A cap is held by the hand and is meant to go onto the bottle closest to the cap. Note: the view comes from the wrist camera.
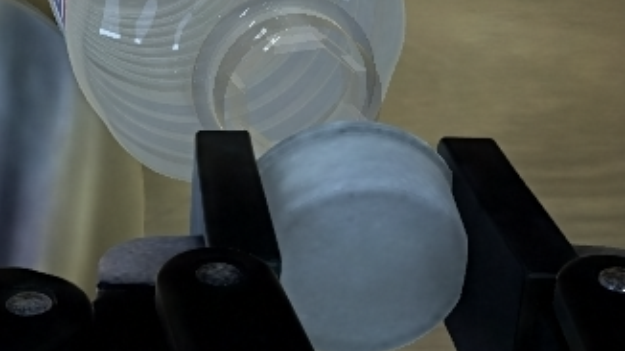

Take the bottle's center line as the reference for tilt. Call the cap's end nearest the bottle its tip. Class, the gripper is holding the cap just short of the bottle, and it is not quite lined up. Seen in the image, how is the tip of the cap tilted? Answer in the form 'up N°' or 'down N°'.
up 13°
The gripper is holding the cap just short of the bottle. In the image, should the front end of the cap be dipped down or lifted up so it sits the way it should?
down
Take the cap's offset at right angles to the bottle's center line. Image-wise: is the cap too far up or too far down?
Too far down
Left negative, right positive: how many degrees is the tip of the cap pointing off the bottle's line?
7°
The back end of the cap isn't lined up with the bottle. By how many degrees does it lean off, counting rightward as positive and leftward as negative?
-7°
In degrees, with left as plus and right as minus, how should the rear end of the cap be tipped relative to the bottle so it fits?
-7°
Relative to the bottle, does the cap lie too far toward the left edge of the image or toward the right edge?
It lies too far toward the left edge.
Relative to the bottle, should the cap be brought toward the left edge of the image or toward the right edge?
It should be brought toward the right edge.
